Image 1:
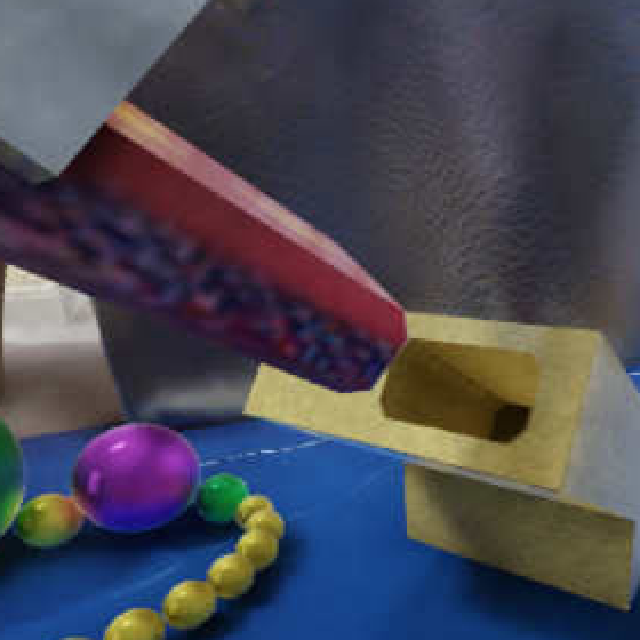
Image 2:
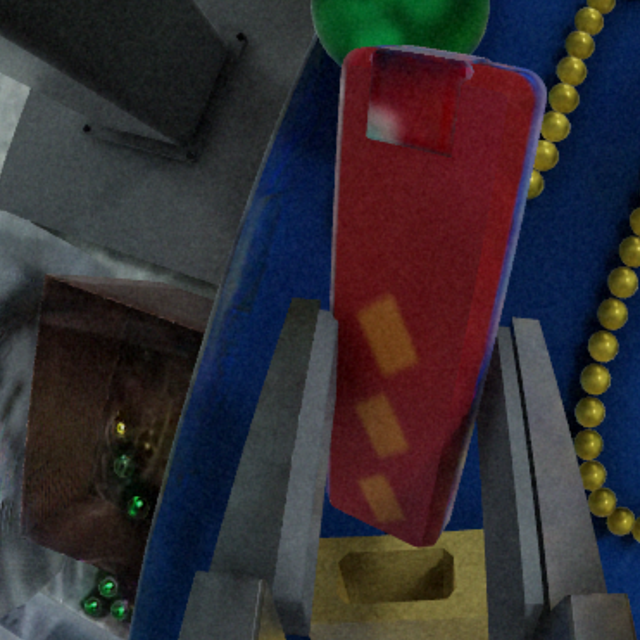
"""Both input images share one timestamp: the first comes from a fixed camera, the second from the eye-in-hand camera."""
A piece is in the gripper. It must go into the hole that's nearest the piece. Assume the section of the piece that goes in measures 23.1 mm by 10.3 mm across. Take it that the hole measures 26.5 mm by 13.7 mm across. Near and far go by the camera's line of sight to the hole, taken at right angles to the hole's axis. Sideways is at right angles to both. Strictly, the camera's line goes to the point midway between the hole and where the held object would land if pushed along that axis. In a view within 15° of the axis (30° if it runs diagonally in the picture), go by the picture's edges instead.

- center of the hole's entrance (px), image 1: (454, 386)
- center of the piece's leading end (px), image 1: (353, 319)
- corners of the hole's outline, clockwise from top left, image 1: (399, 336), (545, 354), (521, 447), (373, 415)
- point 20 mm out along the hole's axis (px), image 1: (371, 336)
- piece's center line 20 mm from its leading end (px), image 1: (164, 215)
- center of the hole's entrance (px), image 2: (395, 575)
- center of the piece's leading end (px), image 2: (386, 514)
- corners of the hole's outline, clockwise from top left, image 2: (338, 552), (452, 546), (457, 598), (336, 604)
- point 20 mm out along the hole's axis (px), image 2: (388, 523)
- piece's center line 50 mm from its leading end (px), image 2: (416, 283)
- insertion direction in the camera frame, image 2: [0.07, 0.77, 0.63]
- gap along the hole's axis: 0.0237 m
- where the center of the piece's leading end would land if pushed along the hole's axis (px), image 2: (395, 577)
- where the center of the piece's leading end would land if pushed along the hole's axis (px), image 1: (456, 383)
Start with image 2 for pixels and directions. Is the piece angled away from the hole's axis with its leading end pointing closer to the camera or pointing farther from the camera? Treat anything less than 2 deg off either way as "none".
none
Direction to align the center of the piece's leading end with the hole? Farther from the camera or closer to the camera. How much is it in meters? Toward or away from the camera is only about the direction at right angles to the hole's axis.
farther, 0.0006 m
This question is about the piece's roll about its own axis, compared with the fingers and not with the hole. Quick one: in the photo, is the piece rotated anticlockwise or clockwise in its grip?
It's rotated clockwise in its grip.
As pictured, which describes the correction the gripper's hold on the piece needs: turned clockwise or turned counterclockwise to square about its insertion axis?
It needs to be turned counterclockwise.
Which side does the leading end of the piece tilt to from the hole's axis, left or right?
left
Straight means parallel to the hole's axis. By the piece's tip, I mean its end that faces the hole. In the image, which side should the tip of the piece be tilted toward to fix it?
Right
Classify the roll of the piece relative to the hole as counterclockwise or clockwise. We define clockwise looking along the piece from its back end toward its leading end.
clockwise
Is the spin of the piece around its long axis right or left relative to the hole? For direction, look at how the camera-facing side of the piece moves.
left
